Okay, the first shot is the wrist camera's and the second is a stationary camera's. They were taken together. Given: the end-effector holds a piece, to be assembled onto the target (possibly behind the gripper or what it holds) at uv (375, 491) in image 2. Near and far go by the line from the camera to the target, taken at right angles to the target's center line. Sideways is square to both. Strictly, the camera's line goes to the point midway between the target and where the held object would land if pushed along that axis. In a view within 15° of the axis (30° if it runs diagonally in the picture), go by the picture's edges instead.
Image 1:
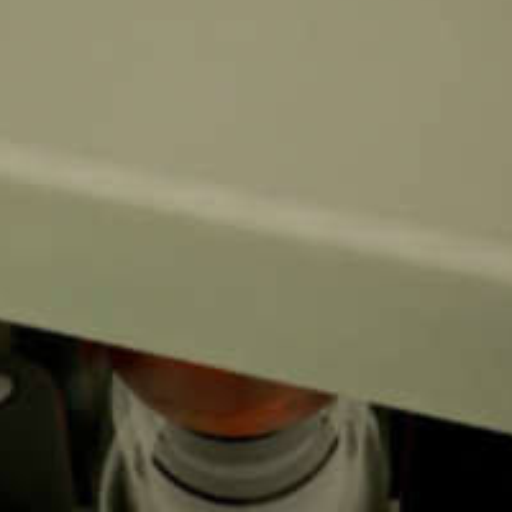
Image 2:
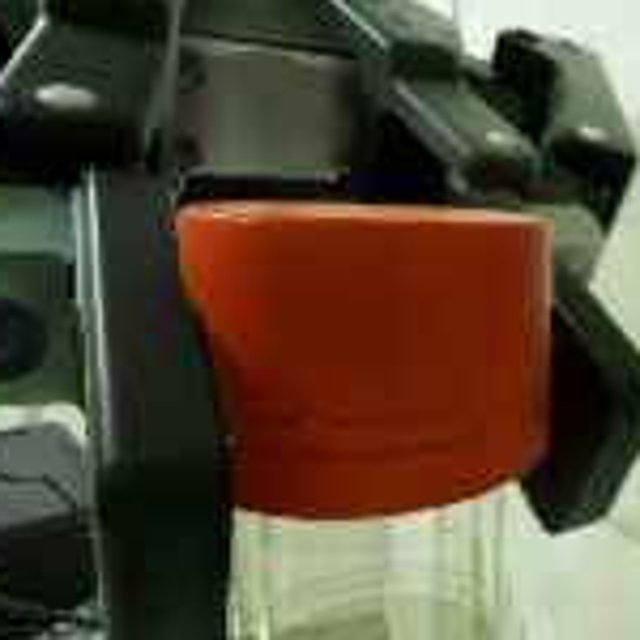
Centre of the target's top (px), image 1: [234, 351]
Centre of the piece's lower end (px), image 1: [236, 298]
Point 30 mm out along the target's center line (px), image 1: [225, 259]
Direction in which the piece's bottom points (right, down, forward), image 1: [0.06, 0.48, 0.88]
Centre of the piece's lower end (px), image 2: [383, 444]
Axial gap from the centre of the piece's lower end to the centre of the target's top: 6.4 mm
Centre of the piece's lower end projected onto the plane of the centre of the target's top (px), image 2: [384, 506]
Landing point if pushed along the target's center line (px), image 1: [237, 316]
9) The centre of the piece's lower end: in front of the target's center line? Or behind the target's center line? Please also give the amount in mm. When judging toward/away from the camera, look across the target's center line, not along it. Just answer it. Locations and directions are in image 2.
4.1 mm in front
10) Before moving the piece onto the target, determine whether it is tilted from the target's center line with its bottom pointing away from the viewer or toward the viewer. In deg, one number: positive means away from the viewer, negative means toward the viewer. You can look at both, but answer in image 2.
1.6
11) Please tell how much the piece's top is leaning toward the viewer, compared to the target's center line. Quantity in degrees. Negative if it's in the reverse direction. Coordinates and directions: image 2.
1.6
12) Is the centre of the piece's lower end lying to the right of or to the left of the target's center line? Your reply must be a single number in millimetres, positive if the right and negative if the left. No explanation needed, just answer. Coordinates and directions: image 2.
0.8
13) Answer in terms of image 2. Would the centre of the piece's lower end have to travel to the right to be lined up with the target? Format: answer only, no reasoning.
No
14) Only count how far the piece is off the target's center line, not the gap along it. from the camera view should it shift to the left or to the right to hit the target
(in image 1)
to the left
